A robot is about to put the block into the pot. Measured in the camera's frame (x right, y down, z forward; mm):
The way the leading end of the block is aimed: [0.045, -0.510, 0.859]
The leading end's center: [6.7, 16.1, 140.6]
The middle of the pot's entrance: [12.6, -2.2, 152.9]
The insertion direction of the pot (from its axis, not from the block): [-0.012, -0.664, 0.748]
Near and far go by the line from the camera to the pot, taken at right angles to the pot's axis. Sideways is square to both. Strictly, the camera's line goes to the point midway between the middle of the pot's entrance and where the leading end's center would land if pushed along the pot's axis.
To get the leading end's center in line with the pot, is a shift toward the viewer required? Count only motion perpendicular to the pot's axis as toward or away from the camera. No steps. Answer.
yes
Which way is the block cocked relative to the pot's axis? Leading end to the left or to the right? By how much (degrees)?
right, 2°
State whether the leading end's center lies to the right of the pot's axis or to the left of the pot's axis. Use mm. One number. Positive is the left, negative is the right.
+6.8
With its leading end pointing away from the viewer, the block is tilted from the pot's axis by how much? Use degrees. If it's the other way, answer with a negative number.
+11
